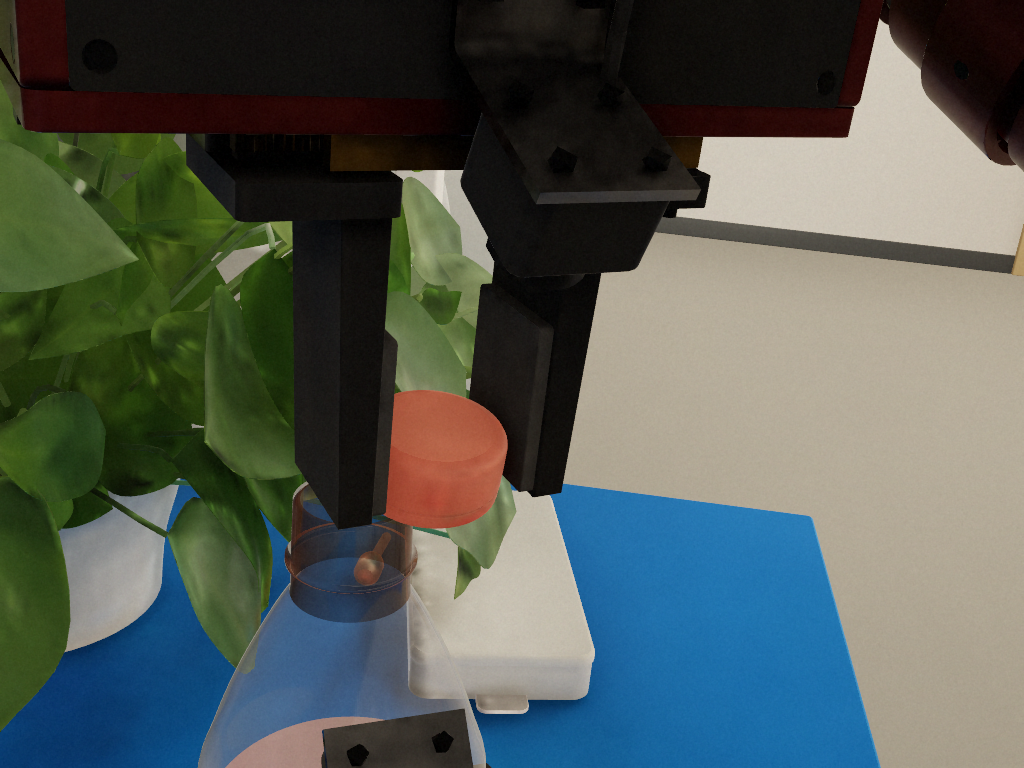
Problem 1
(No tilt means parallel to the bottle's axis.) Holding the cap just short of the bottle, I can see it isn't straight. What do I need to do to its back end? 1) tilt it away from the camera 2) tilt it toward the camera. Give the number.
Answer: 1

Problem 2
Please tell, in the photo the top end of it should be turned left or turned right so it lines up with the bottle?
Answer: left

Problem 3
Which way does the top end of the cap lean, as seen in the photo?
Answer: Right

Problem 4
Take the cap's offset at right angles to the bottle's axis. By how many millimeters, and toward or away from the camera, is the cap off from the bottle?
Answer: 2.9 mm toward the camera.

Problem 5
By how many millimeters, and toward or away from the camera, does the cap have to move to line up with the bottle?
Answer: 2.9 mm away from the camera.

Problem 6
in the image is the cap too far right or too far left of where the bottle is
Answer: too far right
